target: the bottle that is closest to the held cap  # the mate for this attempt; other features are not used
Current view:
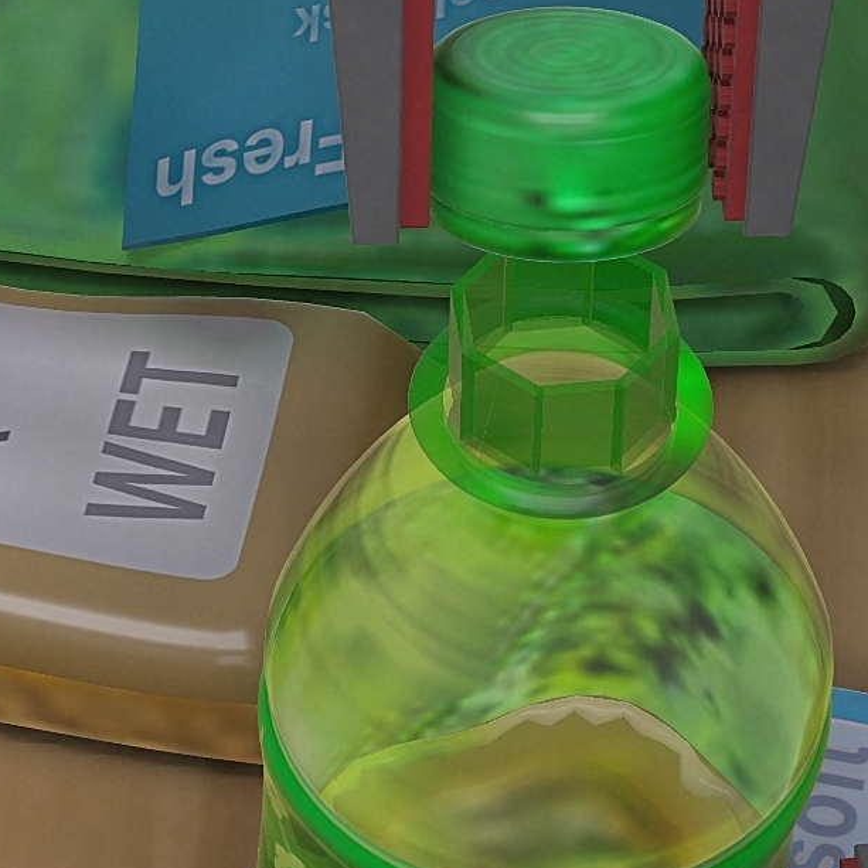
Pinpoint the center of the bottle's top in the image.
[564, 311]
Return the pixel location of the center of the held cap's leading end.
[564, 206]
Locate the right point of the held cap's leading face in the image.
[701, 208]
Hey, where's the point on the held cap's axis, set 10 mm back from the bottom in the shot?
[564, 116]
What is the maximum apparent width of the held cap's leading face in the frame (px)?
272 px
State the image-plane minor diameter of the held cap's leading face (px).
112 px
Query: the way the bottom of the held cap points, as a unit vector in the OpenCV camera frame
[0.00, 0.91, 0.42]
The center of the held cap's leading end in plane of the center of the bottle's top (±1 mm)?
no
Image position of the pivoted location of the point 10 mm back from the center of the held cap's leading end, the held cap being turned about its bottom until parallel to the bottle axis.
[567, 137]
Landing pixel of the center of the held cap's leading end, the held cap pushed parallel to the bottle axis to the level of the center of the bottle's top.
[559, 296]
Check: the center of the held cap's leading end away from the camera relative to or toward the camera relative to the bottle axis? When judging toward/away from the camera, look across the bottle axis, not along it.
away
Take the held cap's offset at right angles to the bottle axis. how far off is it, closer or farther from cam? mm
farther, 2 mm
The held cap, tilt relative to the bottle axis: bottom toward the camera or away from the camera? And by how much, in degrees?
toward, 21°
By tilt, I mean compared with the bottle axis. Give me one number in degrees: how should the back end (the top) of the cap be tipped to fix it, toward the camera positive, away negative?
+21°
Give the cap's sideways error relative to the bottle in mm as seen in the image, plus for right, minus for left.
-1 mm
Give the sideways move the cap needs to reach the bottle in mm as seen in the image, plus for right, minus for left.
+1 mm
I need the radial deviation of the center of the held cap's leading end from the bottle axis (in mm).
2 mm
